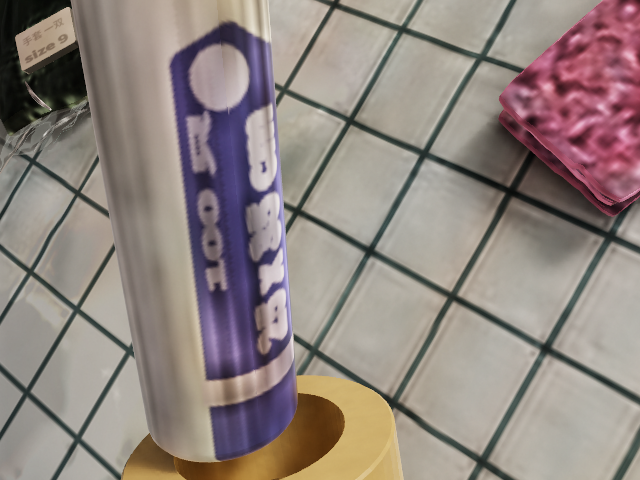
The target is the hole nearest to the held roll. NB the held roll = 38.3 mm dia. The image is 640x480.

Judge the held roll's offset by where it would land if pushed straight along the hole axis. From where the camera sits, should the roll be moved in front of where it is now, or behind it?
in front
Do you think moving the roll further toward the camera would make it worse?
No
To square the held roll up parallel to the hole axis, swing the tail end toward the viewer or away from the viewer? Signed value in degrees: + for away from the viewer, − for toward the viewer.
11.0
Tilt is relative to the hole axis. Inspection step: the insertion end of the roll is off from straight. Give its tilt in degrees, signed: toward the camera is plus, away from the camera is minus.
-11.0°
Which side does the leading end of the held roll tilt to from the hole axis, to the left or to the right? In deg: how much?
Left, 3.9°
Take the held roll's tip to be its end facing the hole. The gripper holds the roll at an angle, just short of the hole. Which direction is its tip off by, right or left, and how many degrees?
Left, 3.9 degrees
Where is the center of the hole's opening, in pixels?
[260, 433]
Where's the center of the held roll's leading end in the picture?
[225, 415]
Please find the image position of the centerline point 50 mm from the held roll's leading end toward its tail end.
[202, 233]
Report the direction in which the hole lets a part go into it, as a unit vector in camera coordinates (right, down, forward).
[0.16, 0.98, 0.15]
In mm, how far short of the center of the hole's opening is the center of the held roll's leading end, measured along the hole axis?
4 mm
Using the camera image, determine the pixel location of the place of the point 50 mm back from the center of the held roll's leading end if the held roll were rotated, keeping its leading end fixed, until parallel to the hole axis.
[187, 228]
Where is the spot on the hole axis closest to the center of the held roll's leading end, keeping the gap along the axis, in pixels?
[257, 418]
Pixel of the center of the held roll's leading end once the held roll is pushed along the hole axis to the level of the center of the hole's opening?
[228, 429]
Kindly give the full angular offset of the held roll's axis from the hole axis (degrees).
11.6°
